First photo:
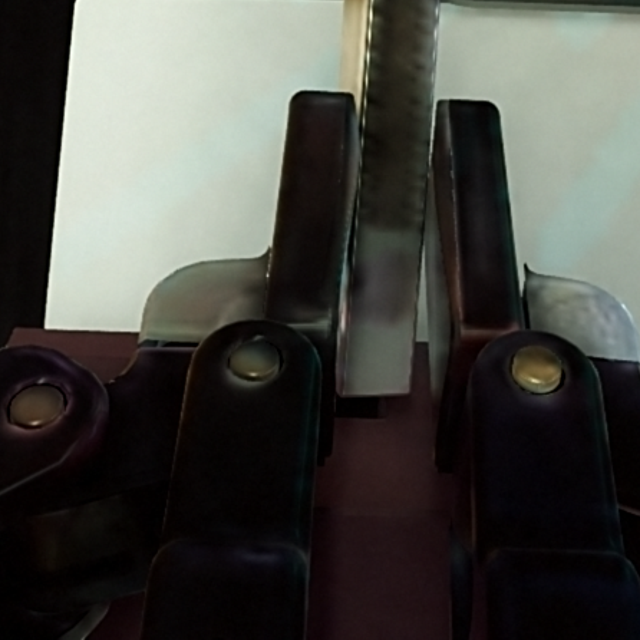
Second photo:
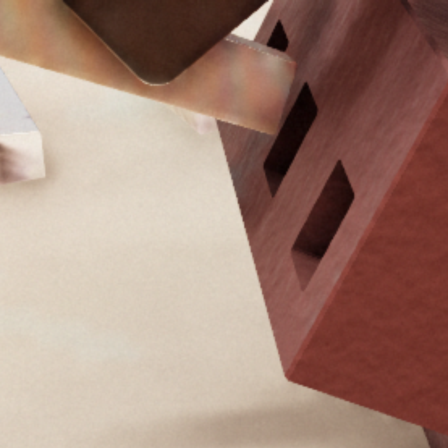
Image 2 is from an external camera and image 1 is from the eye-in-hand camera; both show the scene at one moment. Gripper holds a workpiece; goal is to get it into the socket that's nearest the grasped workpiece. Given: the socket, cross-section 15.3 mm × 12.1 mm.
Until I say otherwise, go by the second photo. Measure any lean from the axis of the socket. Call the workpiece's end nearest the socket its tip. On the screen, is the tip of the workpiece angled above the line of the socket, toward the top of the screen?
Yes
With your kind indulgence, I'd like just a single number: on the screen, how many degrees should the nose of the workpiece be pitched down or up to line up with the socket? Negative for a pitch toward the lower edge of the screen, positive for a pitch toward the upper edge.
-5°
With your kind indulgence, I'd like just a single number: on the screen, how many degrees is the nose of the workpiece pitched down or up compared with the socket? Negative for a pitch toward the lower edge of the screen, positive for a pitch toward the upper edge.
+5°
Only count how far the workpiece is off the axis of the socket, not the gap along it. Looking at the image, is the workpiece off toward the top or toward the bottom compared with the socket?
It's off toward the top of the image.
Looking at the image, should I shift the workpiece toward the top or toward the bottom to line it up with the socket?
Shift it toward the bottom of the image.
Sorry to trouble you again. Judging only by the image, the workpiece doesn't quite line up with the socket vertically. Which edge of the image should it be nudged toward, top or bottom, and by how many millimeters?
Bottom, 6 mm
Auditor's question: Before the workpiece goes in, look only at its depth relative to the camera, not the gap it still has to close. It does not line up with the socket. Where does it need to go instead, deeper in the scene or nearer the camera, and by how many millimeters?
Nearer the camera, 1 mm
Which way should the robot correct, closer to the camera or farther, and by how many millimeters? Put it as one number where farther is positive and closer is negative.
-1 mm
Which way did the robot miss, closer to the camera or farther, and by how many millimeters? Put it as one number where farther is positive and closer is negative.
+1 mm
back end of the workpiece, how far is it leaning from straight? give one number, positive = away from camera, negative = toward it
+2°
